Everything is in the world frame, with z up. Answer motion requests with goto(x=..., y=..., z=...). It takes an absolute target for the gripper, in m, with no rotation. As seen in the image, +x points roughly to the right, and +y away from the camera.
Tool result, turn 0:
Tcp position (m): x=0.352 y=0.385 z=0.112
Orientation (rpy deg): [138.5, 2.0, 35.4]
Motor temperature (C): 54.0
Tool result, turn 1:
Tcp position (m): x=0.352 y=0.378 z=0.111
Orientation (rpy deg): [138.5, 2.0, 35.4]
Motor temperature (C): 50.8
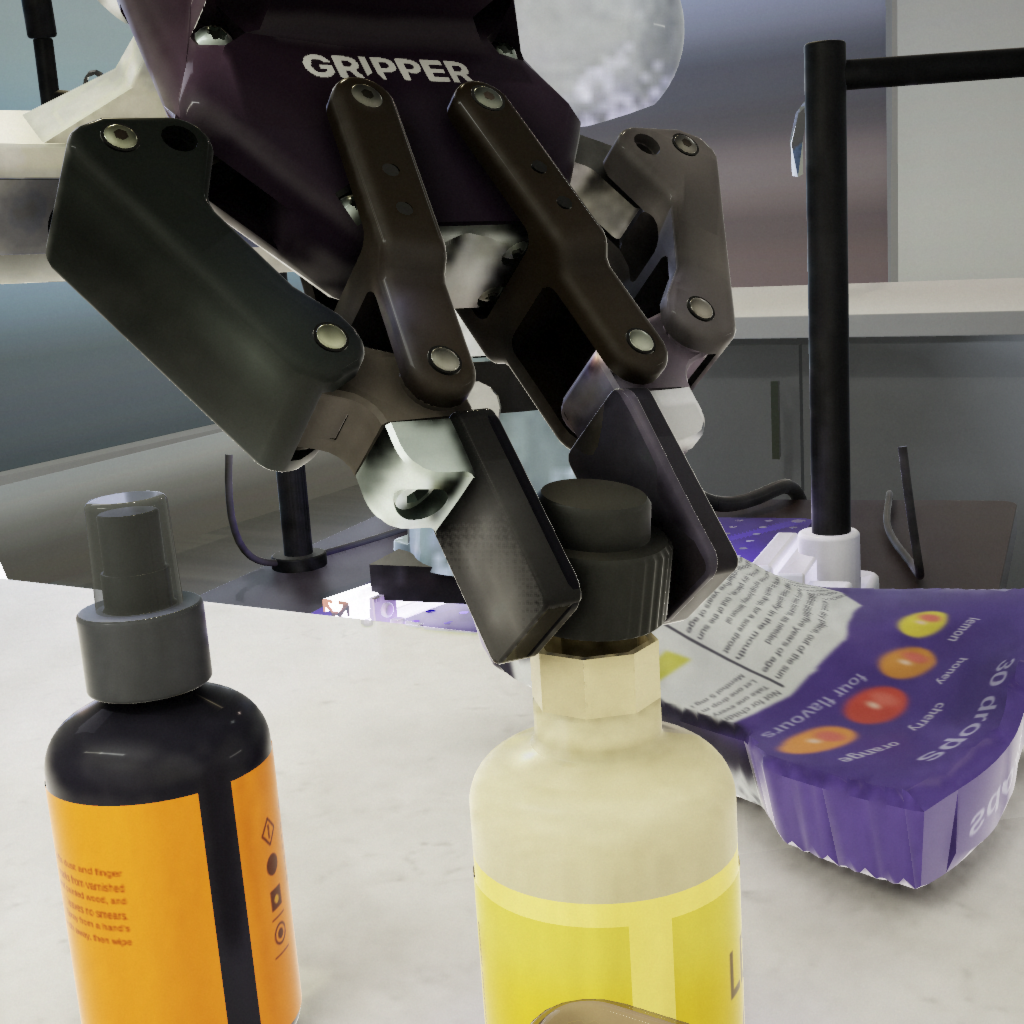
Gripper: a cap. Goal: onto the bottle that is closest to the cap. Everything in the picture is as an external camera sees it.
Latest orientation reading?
[138.5, 2.0, 35.4]
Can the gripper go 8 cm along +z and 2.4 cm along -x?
goto(x=0.328, y=0.378, z=0.191)
